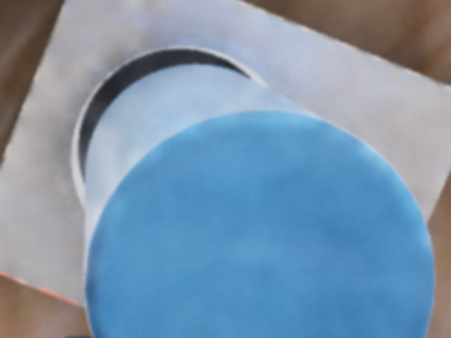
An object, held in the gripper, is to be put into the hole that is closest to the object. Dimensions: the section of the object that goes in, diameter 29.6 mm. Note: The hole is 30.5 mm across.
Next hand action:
Swing the object's rear end 3.2 deg to the left and 3.6 deg toward the top of the picture, pivoting on its leading end. Move the object 2 mm to the left and 2 mm toward the top of the picture. Then guide it straight in.
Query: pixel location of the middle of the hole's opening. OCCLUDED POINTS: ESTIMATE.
(182, 158)
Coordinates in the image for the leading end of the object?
(194, 173)
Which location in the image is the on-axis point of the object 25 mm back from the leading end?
(215, 207)
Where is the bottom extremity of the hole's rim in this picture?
(181, 268)
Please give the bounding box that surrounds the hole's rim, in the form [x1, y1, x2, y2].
[71, 47, 293, 267]
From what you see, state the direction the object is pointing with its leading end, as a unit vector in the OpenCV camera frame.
[-0.04, -0.16, 0.99]
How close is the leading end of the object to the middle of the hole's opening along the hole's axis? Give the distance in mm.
Unclear when looking along the axis: about 0 to 8 mm. A look from the side would help.
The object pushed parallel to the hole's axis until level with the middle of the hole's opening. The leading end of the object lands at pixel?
(193, 171)
